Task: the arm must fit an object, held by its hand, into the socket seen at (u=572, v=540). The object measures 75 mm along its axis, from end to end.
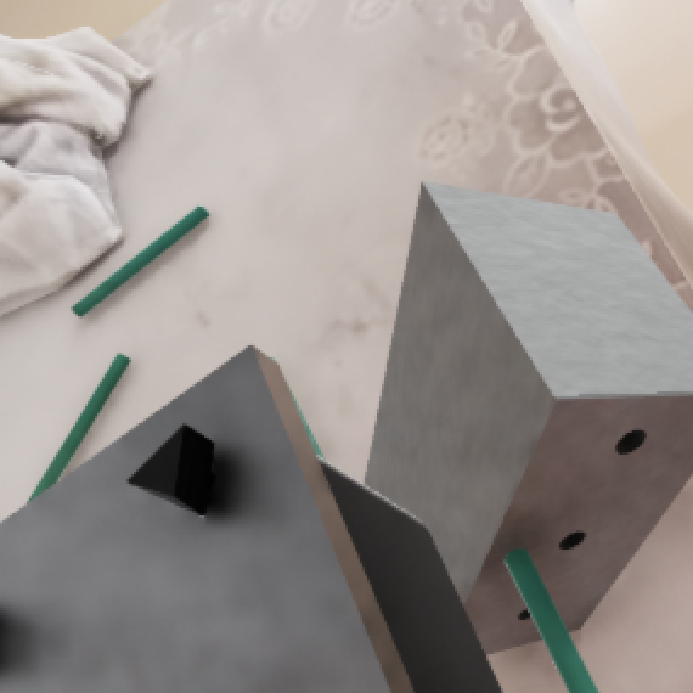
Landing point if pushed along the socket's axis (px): (509, 544)
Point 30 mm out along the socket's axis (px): (639, 659)
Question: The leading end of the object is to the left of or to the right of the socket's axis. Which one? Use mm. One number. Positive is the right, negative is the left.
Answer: -11.7
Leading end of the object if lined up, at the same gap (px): (577, 549)
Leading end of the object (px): (514, 554)
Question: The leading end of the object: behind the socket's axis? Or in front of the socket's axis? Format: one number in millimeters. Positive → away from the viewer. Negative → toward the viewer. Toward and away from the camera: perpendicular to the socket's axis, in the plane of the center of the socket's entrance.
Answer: -11.5
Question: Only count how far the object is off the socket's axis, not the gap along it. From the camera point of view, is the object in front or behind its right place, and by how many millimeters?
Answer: In front, 11.5 mm
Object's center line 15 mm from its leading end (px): (547, 618)
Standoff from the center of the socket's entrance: 2.4 mm
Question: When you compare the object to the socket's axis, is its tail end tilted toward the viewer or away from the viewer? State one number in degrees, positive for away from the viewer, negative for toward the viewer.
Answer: 1
